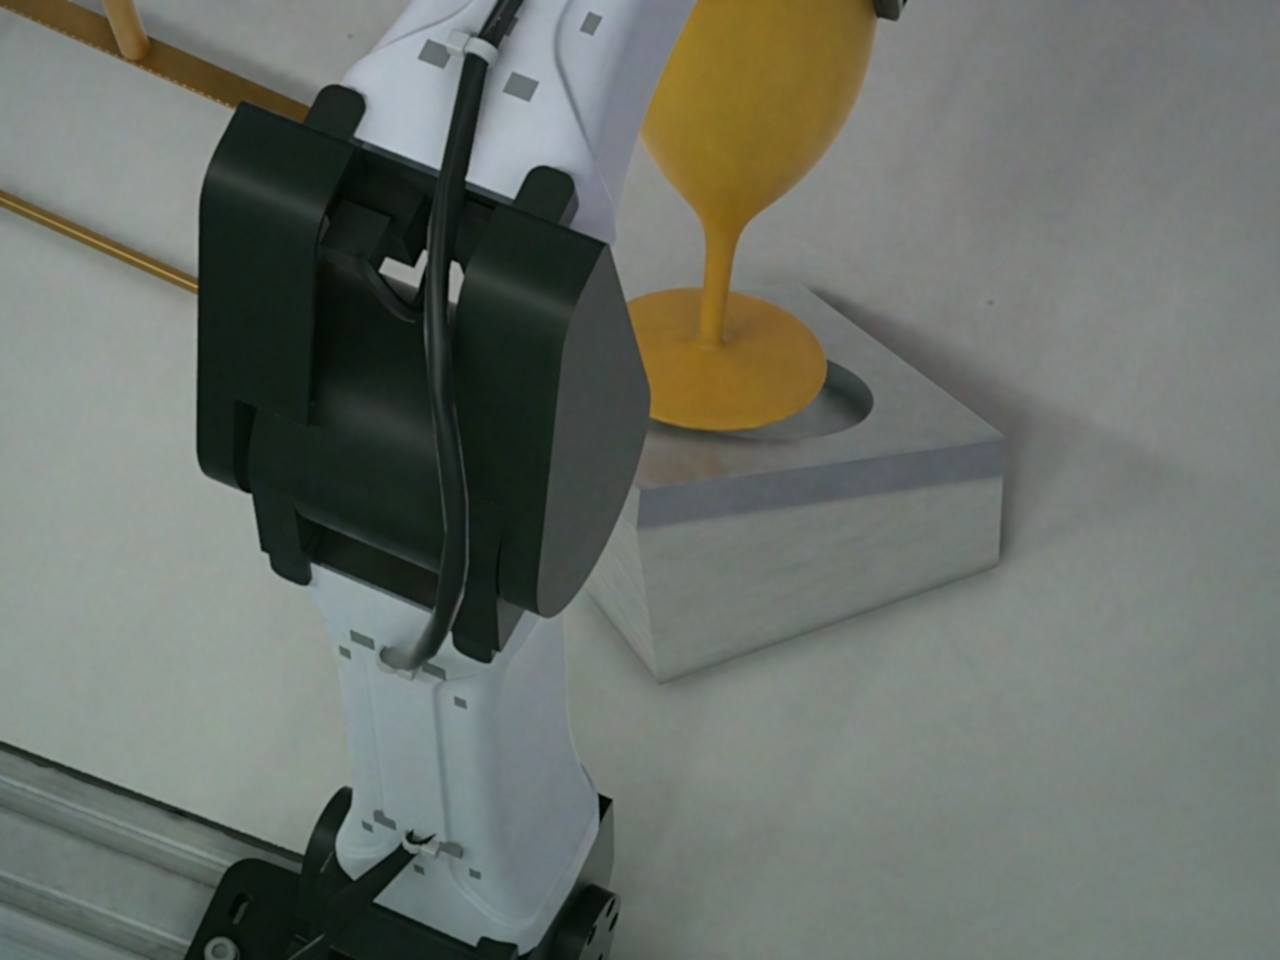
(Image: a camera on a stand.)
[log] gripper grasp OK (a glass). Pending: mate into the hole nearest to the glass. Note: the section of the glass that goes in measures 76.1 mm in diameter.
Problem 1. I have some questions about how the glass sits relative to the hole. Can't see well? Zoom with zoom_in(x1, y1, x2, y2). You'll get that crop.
zoom_in(360, 0, 1020, 660)
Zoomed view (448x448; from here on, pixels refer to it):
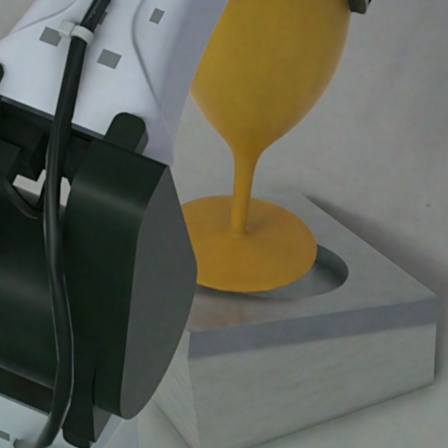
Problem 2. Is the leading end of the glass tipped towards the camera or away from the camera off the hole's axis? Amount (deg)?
Away, 13°
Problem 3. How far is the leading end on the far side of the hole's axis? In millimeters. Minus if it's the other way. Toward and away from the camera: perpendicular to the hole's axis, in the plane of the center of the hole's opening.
-6.0
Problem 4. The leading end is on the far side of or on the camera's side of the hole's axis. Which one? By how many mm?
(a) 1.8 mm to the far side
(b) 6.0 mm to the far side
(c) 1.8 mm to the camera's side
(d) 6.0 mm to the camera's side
d
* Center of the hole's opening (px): (266, 264)
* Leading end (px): (236, 244)
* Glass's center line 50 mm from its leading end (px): (245, 157)
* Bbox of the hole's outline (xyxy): [184, 231, 348, 298]
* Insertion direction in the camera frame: [-0.09, 0.91, 0.42]
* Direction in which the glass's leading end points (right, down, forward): [-0.07, 0.79, 0.61]
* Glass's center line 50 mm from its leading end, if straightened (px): (246, 146)
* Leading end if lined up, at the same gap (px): (268, 243)
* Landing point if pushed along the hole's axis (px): (234, 265)
